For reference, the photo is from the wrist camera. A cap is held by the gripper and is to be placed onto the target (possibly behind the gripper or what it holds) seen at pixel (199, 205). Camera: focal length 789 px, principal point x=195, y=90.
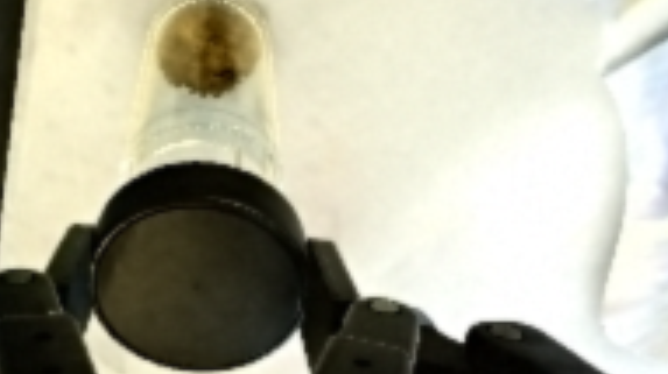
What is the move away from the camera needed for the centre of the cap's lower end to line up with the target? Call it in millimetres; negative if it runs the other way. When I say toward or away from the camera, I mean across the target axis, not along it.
+11.4

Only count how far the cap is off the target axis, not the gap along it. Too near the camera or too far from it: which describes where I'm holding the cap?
Too near the camera.

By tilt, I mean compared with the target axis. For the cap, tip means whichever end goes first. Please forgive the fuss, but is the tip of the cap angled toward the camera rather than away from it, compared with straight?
No

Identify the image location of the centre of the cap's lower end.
x=200, y=250

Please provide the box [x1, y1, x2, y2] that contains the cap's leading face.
[94, 160, 306, 330]

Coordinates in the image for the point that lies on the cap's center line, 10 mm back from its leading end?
x=198, y=278

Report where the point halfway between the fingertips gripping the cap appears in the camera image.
x=198, y=268

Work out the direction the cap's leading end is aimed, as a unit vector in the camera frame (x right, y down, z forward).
[0.04, -0.45, 0.89]

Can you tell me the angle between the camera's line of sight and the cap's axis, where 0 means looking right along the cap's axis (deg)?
38°

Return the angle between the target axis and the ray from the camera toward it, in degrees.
38°

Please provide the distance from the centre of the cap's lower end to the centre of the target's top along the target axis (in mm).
31.7 mm

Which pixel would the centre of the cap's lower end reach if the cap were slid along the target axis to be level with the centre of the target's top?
x=206, y=172

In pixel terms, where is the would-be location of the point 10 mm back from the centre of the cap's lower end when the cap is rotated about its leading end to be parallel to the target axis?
x=197, y=280

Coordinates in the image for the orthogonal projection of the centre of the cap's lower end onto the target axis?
x=193, y=286
